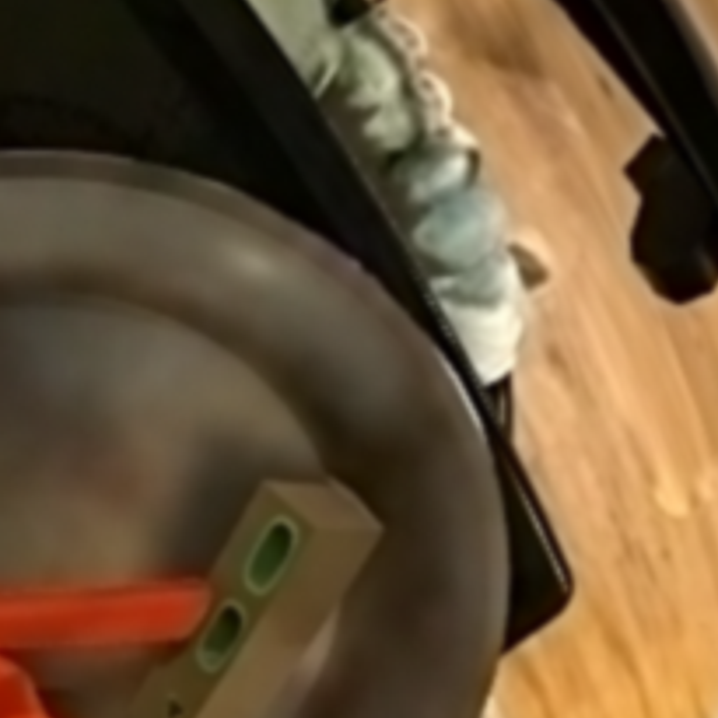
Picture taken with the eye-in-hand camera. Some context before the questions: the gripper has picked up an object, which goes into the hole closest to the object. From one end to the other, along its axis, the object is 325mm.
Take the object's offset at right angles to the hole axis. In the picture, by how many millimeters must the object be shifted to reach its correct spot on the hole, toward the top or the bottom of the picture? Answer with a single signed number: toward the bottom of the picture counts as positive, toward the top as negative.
+9.2 mm
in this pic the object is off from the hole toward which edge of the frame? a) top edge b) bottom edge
a
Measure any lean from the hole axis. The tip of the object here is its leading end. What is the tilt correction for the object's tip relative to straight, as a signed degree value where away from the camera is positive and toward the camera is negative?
+4°
